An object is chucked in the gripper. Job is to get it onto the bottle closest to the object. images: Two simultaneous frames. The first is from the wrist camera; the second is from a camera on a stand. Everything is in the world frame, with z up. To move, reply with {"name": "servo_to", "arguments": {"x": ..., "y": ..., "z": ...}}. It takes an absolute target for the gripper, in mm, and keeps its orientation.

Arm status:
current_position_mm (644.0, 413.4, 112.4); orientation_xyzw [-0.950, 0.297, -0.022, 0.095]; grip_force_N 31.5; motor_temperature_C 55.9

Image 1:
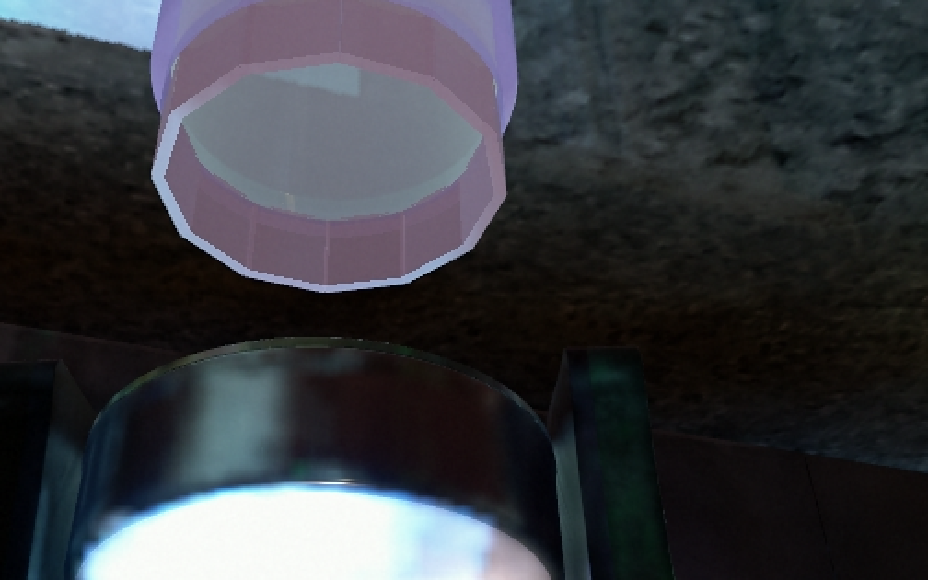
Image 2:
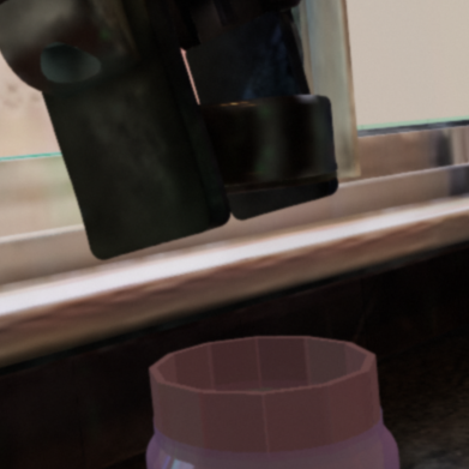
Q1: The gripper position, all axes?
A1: (644.0, 413.4, 112.4)
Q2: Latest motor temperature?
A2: 55.9 C
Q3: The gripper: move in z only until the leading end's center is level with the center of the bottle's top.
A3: {"name": "servo_to", "arguments": {"x": 644.0, "y": 413.4, "z": 81.8}}
